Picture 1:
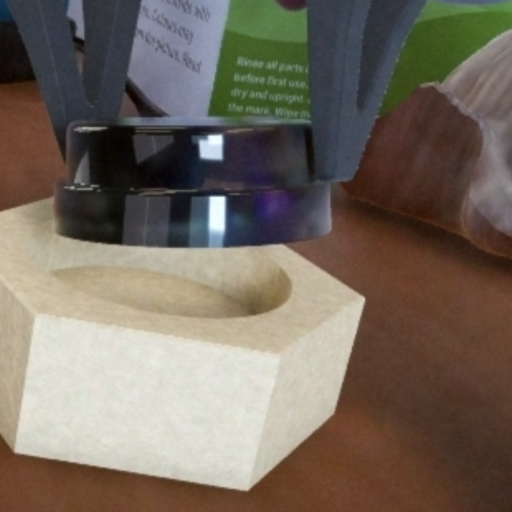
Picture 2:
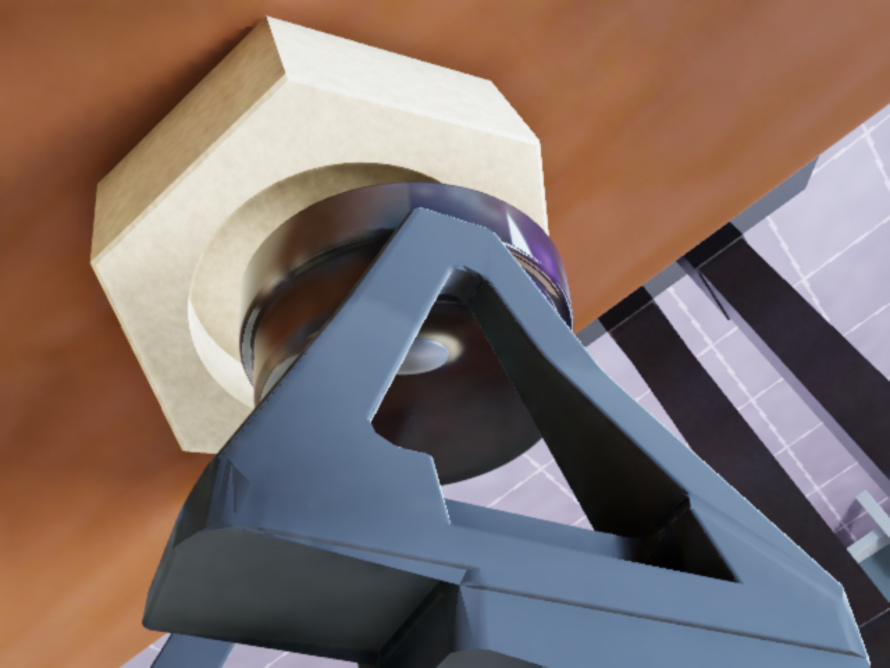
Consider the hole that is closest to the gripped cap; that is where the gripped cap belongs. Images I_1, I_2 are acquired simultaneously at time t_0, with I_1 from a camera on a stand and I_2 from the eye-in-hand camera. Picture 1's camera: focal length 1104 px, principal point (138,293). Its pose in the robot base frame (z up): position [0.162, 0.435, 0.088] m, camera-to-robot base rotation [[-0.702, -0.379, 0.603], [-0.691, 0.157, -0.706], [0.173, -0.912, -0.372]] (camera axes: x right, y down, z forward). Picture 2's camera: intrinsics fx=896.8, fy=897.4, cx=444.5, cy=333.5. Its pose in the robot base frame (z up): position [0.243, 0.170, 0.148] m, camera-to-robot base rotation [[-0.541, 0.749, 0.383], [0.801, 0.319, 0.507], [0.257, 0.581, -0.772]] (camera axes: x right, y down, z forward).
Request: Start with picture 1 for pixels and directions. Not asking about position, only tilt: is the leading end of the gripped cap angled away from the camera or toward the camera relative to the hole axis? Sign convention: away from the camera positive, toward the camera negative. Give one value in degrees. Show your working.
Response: If it were straight, the gripped cap would be seen about 72° from end-on
It's seen about 82° from end-on
Its rear end leans 82 - 72 = 10° away from the camera, so its leading end points toward the camera
Answer: -10
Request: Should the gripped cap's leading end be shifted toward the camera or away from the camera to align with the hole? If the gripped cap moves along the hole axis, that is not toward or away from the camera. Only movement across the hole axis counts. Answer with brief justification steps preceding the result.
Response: Picture 1: leading end at (190,227), hole at (159,260)
Picture 2: leading end at (405,309), hole at (350,306)
Let g be the gap along the axis, d the offset away from picture 1's camera, and s the offset to the right in picture 1
s ≈ 5.5 mm
In picture 1 it looks 8.7 mm out along the axis: 0.94 g + 0.34 d = 8.7
In picture 2 it looks 9.7 mm across the axis (right is positive): -1.0 d + 0.1 s = 9.7
Solving: g = 12.6 mm, d = -9.1 mm
Answer: Away
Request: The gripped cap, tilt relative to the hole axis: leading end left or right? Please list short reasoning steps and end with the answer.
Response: Leading end at (190,227)
20 mm back along its center line: (191,137)
If it were straight, that would be at (208,141)
The difference has a component of 17.5 px left
At about 4.55 px/mm, that's 17.5 / 4.55 = 3.8 mm
Its rear end leans asin(3.8 / 20) = 11° that way, so its leading end points right
Answer: Right
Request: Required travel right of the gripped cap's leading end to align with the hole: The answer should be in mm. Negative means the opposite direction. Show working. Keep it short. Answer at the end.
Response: Leading end at (190,227), hole at (159,260)
Gap along the axis ≈ 12.6 mm
Pushed straight in, it lands at (180,278)
Its miss has a component of 23.6 px right
Scale that way ≈ 4.29 px/mm
Offset = 23.6 / 4.29 = 5.5 mm
Answer: -5.5
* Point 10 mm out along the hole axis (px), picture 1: (167,221)
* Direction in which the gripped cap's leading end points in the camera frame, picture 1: [0.00, 0.98, 0.19]
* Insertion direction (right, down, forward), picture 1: [-0.17, 0.91, 0.37]
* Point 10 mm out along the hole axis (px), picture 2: (359,335)
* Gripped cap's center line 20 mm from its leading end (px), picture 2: (413,392)
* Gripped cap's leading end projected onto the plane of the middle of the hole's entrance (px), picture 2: (391,274)
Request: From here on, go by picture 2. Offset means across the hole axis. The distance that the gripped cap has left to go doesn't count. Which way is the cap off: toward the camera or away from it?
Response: Toward the camera, 4.1 mm.
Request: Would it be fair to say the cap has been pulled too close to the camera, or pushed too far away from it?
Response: pulled
